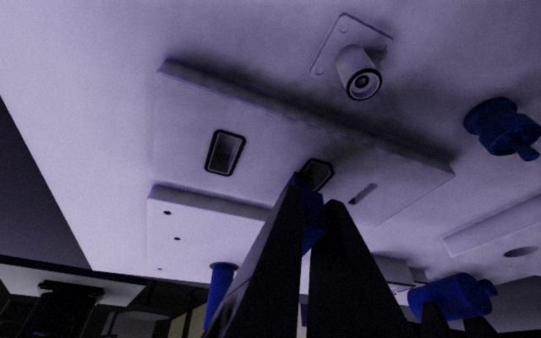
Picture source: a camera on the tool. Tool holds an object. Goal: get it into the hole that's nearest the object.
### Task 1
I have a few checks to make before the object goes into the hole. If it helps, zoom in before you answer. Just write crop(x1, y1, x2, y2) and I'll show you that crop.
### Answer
crop(260, 140, 360, 240)
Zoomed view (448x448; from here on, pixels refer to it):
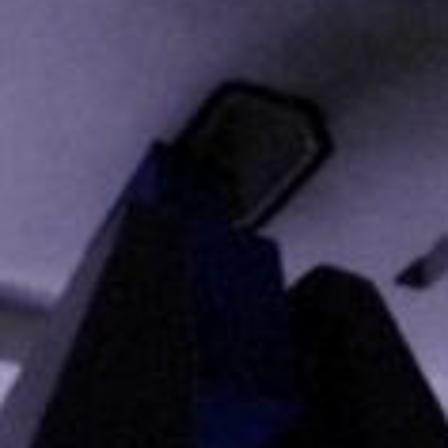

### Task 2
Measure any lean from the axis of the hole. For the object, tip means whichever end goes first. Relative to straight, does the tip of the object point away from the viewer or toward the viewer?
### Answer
away

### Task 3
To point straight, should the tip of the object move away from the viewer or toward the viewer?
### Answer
toward

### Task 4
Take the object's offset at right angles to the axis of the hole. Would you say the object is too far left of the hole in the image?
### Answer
Yes

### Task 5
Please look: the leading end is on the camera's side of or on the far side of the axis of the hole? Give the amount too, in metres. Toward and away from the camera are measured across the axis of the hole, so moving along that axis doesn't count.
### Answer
Far side, 0.0027 m

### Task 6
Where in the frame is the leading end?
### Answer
[155, 212]

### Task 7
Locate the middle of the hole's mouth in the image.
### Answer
[231, 175]

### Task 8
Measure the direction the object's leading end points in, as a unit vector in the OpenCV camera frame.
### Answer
[0.06, -0.66, 0.75]

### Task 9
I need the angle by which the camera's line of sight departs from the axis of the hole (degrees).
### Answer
51°

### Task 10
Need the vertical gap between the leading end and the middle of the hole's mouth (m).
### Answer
0.0013 m

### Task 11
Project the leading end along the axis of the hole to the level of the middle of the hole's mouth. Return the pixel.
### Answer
[154, 201]
